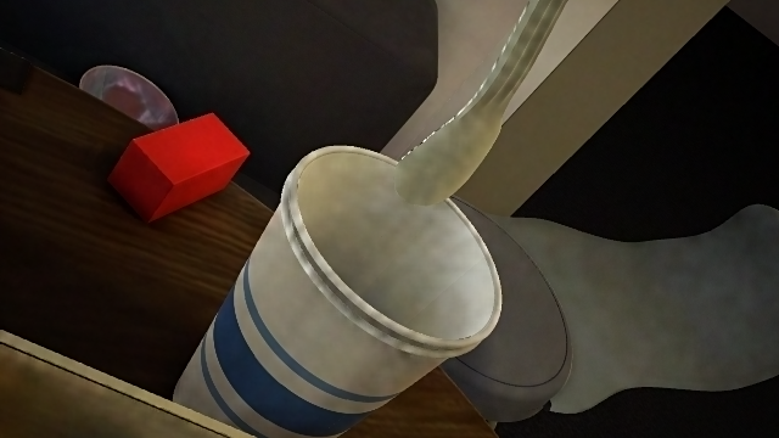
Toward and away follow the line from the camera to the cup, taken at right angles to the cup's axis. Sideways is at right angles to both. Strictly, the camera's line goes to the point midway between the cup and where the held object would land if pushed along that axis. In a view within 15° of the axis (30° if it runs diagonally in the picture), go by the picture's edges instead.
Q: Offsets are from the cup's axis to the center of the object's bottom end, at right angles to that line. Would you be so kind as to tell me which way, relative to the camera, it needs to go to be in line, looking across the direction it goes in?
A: Away from the camera

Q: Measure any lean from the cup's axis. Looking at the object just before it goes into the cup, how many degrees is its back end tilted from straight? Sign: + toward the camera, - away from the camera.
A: +21.9°

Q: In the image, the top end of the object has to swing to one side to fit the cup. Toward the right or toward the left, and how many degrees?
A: Toward the right, 7.4°

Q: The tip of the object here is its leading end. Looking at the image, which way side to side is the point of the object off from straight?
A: Right

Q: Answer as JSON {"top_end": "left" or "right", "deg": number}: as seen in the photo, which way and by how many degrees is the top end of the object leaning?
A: {"top_end": "left", "deg": 7.4}

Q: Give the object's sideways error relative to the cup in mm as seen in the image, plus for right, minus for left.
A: -1.2 mm
